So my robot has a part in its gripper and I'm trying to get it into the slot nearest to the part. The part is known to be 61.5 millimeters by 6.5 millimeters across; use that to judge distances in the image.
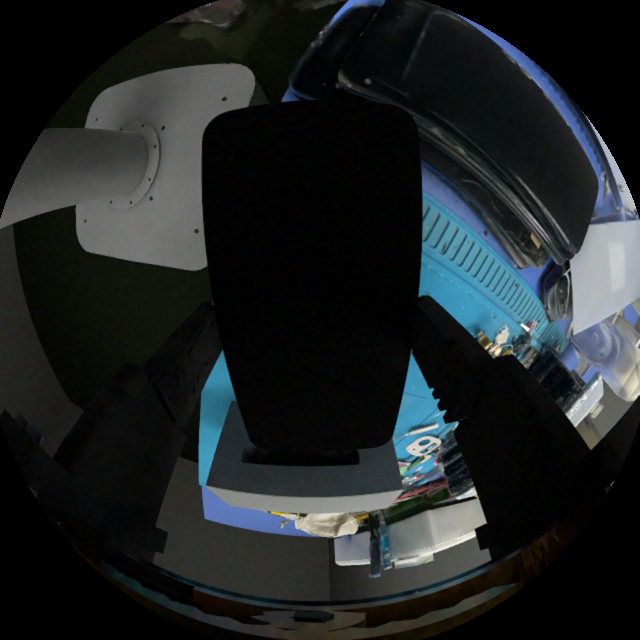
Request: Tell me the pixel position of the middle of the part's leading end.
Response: (321, 447)
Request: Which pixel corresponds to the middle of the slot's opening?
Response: (299, 457)
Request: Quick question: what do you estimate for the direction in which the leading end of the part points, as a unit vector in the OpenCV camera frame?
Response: [0.03, 0.93, 0.37]
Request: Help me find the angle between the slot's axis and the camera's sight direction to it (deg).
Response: 26°
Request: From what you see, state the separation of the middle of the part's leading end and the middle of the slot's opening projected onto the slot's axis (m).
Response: 0.0261 m
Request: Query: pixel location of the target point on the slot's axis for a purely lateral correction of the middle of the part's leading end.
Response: (293, 434)
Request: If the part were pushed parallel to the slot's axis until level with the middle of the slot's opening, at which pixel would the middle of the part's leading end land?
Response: (322, 468)
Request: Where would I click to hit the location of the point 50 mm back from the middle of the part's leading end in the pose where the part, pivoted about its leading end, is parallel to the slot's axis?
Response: (317, 365)
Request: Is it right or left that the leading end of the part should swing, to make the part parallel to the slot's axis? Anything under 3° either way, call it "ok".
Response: ok
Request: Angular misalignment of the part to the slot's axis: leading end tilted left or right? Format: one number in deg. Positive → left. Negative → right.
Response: 1
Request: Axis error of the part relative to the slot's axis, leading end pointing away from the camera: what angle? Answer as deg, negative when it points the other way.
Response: -9
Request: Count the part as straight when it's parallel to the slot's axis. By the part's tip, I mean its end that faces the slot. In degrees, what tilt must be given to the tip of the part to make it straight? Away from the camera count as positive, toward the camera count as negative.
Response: +9°
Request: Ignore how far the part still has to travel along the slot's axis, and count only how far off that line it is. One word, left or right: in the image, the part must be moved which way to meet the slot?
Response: left
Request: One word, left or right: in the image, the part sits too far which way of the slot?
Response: right
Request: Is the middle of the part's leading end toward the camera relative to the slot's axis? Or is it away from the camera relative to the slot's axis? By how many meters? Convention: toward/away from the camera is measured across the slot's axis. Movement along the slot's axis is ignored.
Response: Toward, 0.0088 m
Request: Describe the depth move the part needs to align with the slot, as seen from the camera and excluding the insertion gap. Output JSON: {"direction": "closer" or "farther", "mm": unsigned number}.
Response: {"direction": "farther", "mm": 8.8}
